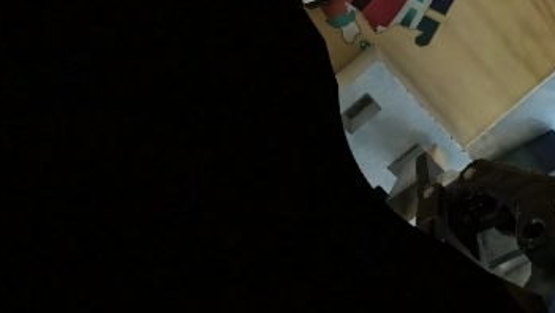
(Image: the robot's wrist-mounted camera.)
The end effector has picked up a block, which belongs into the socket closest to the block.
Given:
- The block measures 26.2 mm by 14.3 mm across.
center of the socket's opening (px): (408, 162)
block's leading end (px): (426, 162)
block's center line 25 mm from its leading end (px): (422, 172)
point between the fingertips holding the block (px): (409, 185)
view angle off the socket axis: 33°
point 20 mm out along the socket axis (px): (413, 179)
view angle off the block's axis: 15°
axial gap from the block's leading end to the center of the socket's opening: 4.2 mm
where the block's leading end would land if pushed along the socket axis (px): (425, 158)

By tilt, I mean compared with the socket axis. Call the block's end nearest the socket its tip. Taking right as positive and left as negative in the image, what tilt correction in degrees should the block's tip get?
-11°

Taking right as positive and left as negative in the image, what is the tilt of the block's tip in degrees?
11°

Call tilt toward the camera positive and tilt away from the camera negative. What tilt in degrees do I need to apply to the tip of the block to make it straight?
+22°

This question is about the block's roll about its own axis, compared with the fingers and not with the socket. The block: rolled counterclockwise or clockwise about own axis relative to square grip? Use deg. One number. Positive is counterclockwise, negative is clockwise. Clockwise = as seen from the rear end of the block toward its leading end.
-1

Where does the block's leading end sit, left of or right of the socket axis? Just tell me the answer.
right

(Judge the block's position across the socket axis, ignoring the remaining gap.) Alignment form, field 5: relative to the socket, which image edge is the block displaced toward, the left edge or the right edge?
Right edge
